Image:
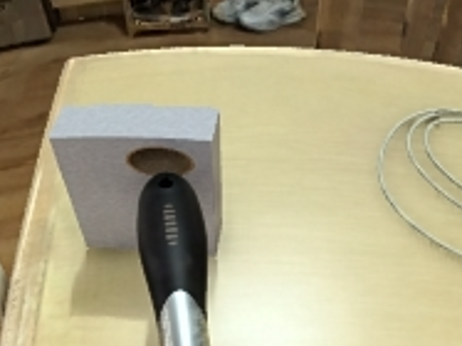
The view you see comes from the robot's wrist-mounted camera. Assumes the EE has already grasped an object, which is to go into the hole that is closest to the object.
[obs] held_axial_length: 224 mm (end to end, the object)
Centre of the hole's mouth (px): (159, 161)
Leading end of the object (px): (164, 174)
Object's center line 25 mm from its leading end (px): (169, 210)
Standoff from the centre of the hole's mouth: 3.8 mm
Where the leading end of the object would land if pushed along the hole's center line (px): (165, 168)
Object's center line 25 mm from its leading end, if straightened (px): (154, 211)

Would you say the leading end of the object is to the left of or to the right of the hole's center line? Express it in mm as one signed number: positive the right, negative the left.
3.7

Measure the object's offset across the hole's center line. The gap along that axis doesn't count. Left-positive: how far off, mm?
-3.7 mm

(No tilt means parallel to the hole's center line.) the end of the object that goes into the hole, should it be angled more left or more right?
right

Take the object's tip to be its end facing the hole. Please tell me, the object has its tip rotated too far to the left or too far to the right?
Too far to the left.

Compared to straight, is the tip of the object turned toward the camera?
No

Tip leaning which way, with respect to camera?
Away from the camera.
